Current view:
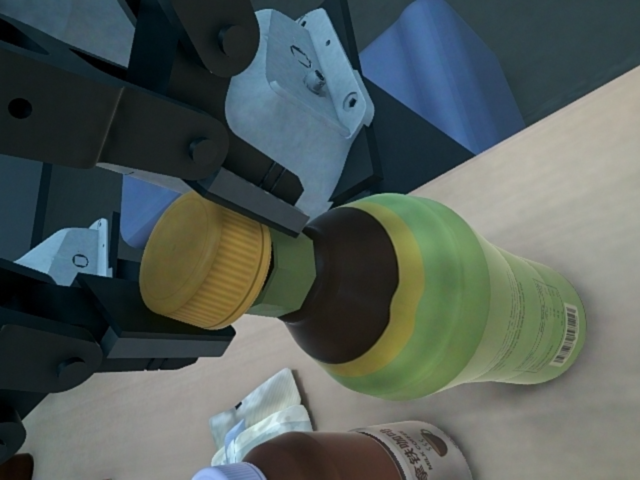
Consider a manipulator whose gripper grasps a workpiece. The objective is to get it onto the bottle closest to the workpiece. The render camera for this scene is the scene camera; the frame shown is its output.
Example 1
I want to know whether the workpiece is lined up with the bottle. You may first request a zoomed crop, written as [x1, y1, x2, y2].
[100, 130, 320, 350]
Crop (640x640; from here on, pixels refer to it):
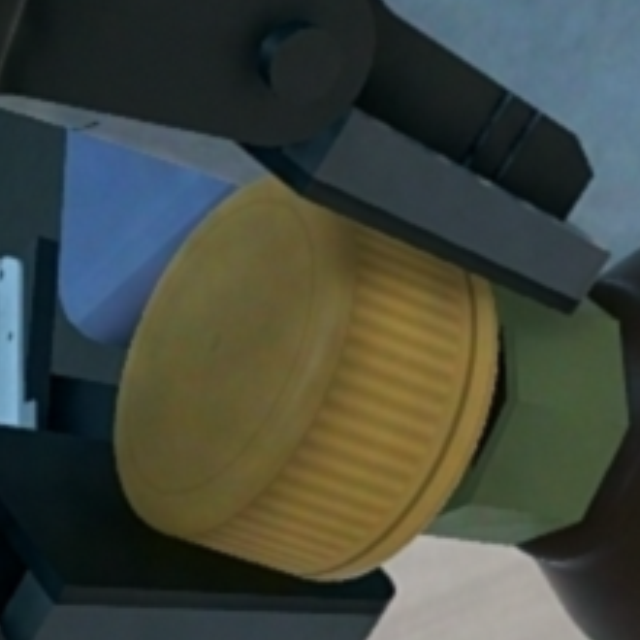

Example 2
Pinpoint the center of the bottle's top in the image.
[428, 387]

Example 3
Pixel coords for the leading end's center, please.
[377, 402]

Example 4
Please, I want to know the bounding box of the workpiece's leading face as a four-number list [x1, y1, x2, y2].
[265, 235, 506, 584]

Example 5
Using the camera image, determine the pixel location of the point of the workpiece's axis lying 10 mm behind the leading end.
[282, 366]

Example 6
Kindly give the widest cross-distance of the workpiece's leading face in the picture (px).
367

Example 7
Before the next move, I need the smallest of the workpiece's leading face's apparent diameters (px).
210

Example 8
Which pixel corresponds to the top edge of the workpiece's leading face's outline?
[436, 234]

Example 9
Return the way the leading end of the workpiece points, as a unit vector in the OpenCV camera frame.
[0.64, 0.34, 0.69]

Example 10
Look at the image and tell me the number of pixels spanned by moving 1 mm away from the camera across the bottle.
6.2

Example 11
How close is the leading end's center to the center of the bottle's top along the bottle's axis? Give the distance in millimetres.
6.1 mm

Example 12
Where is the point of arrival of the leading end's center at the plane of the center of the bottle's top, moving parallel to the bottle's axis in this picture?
[434, 414]

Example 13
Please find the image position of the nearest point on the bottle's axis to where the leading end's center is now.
[372, 375]

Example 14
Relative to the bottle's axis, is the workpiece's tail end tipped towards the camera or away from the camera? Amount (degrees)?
3 deg towards

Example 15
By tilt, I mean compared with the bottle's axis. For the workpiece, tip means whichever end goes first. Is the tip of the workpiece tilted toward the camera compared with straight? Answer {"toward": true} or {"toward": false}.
{"toward": false}

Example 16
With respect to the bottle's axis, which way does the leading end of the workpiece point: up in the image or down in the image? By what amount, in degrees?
8 deg down

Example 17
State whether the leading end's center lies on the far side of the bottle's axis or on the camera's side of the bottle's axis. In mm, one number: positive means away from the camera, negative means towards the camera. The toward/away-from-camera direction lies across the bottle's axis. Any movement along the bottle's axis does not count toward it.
-1.8

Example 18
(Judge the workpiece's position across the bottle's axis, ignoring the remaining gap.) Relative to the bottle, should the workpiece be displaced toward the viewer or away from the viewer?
Away from the viewer

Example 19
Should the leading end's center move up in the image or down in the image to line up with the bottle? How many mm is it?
2.3 mm up

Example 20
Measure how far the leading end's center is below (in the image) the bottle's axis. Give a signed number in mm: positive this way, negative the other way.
2.3

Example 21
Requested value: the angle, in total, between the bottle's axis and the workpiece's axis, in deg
8
